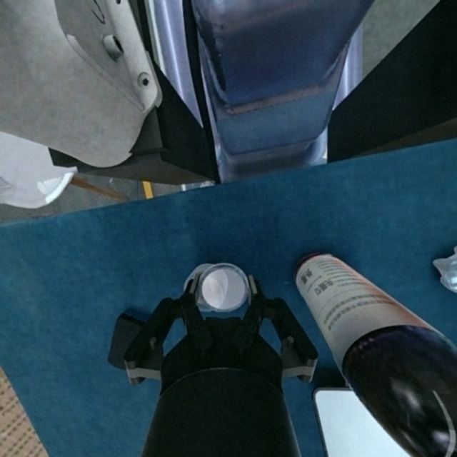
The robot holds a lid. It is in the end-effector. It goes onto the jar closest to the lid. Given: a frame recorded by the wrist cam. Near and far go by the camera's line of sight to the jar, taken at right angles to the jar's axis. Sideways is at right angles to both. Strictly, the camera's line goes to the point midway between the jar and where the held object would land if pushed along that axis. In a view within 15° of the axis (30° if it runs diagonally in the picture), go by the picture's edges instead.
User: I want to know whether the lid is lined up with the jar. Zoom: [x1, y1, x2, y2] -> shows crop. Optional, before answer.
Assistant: [160, 190, 320, 350]
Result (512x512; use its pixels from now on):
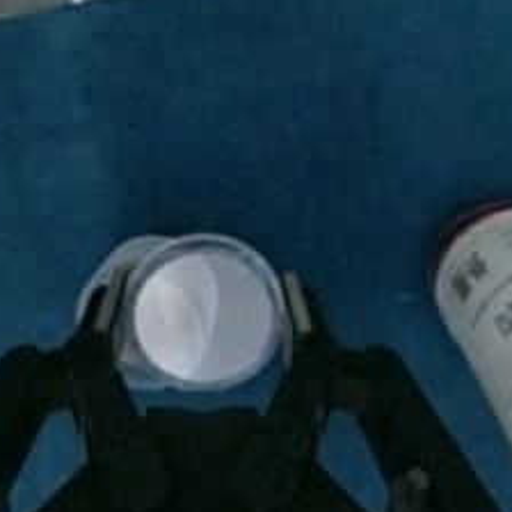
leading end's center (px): [203, 309]
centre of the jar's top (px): [138, 334]
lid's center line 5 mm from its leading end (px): [203, 315]
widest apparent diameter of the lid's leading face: 158 px
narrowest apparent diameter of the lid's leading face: 146 px
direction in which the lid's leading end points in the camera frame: [-0.03, -0.14, 0.99]
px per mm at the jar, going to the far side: 2.0
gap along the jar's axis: 9.7 mm
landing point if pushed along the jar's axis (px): [207, 295]
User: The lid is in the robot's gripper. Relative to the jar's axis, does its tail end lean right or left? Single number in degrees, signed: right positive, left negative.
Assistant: +7
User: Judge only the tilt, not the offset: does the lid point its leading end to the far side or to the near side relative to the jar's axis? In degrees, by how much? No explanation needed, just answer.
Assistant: 7° to the far side
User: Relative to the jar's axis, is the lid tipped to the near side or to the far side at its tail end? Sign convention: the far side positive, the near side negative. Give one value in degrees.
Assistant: -7
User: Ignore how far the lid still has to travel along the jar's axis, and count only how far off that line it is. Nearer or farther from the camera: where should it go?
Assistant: farther
